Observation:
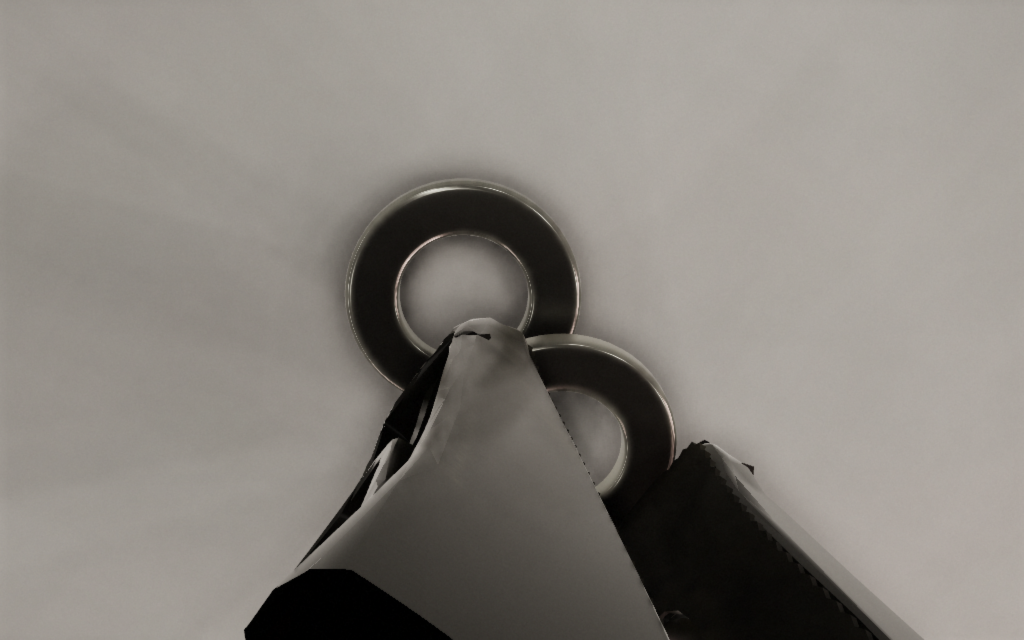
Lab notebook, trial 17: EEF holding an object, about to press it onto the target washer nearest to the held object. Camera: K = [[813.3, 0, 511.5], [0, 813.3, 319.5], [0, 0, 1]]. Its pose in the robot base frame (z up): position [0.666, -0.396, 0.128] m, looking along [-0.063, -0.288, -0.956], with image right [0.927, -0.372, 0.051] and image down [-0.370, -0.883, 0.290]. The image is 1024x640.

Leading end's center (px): (556, 442)
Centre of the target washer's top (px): (463, 301)
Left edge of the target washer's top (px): (344, 317)
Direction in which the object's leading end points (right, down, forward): [-0.06, -0.34, 0.94]
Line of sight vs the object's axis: 29°
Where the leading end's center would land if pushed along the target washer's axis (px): (553, 428)

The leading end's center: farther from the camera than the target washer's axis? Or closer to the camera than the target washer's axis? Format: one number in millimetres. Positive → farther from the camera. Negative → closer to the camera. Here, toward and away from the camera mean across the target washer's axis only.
12.4

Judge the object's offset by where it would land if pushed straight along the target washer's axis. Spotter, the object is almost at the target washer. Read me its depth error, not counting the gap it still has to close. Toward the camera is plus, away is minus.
-12.4 mm

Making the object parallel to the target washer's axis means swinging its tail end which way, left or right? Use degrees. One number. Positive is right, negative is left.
0

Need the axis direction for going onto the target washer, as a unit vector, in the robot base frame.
[0.00, 0.00, -1.00]

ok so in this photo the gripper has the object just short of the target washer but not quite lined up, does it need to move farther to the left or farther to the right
farther to the left

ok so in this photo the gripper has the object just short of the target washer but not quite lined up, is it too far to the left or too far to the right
too far to the right

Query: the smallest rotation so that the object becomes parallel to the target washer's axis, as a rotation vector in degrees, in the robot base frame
[-3, 1, 0]

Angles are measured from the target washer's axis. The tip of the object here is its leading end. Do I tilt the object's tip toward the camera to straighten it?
No.

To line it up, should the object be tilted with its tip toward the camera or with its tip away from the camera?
Tilt it 3° with its tip away from the camera.

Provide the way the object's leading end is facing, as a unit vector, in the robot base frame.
[0.01, 0.05, -1.00]

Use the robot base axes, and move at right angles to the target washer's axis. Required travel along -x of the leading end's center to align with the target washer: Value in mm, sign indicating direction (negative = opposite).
2.7
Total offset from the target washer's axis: 13.8 mm
